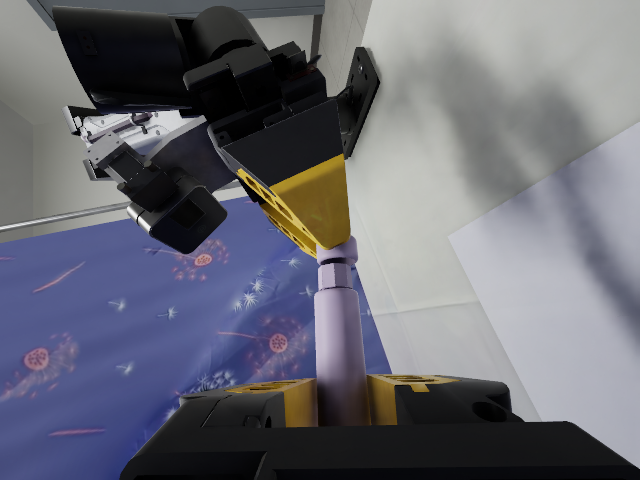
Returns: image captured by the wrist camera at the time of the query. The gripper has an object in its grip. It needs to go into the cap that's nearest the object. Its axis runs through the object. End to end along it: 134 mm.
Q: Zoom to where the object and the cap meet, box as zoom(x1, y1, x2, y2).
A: zoom(230, 230, 400, 400)
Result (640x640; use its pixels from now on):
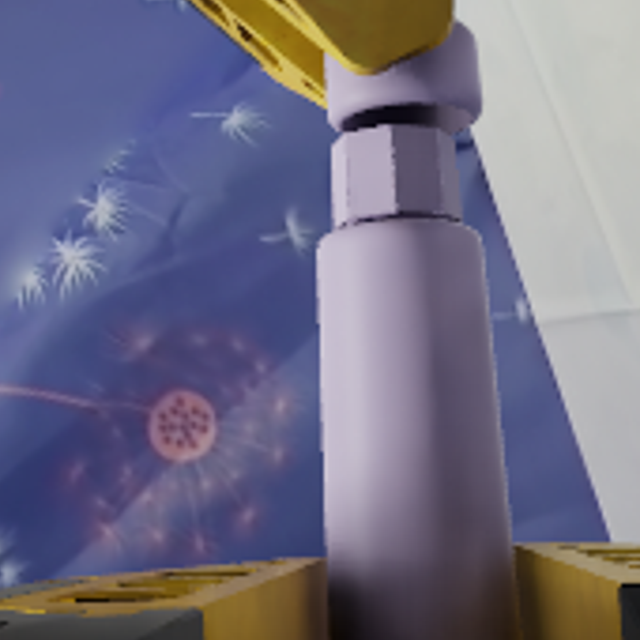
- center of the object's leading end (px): (392, 143)
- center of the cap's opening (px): (406, 123)
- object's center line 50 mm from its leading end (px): (419, 559)
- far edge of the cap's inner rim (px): (407, 141)
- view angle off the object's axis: 73°
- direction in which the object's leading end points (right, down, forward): [-0.04, -0.92, 0.40]
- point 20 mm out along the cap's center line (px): (417, 271)
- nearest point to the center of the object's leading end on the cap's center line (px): (407, 143)
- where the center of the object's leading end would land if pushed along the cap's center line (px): (391, 124)

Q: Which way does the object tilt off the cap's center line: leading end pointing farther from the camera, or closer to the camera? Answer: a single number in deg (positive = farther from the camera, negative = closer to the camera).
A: 1

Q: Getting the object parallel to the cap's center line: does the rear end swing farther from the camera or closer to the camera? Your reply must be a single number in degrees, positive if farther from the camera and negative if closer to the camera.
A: 1

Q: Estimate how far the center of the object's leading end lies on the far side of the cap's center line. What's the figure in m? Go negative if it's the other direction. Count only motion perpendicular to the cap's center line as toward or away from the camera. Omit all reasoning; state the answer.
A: 0.000
